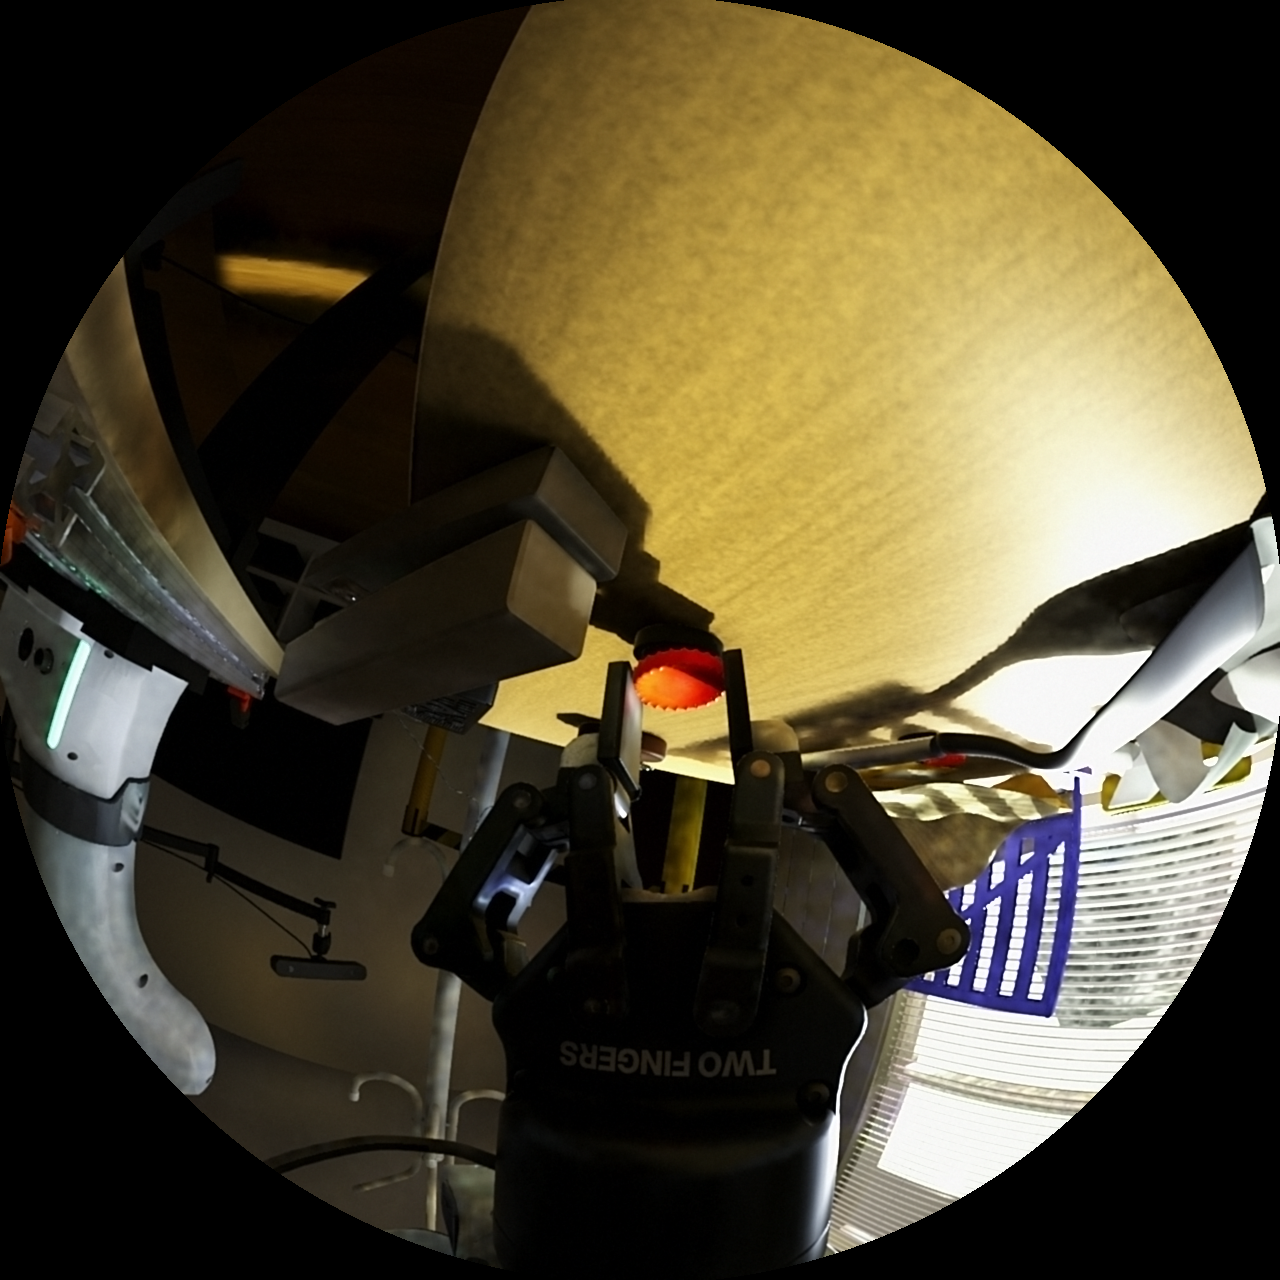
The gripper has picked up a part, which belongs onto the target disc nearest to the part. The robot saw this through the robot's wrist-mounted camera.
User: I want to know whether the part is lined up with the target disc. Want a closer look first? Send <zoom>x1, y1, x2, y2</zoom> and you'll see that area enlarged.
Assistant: <zoom>600, 580, 800, 780</zoom>
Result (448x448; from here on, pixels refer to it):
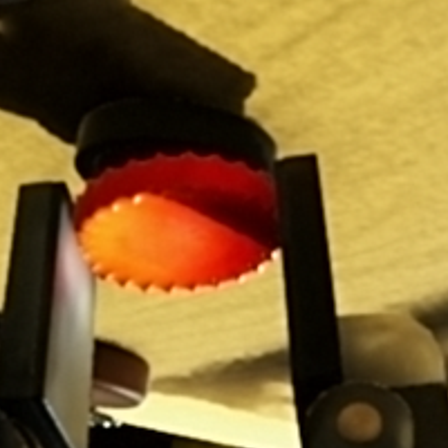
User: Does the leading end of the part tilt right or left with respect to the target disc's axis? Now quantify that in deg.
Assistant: Left, 9 degrees
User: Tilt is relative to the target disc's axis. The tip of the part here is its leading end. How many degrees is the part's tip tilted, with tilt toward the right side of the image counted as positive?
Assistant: -9°
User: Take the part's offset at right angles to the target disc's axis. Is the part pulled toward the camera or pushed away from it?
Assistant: pulled
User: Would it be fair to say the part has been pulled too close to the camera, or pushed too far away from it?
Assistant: pulled
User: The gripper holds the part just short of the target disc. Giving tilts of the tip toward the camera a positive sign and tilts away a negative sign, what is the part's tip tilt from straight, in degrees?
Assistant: -12°
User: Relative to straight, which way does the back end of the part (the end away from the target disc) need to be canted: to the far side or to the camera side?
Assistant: Far side
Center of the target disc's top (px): (173, 181)
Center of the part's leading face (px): (177, 209)
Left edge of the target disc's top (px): (72, 166)
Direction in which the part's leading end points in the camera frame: [0.01, -0.81, 0.58]
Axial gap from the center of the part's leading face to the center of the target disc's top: 6 mm
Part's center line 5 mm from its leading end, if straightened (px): (173, 240)
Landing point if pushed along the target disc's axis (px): (182, 172)
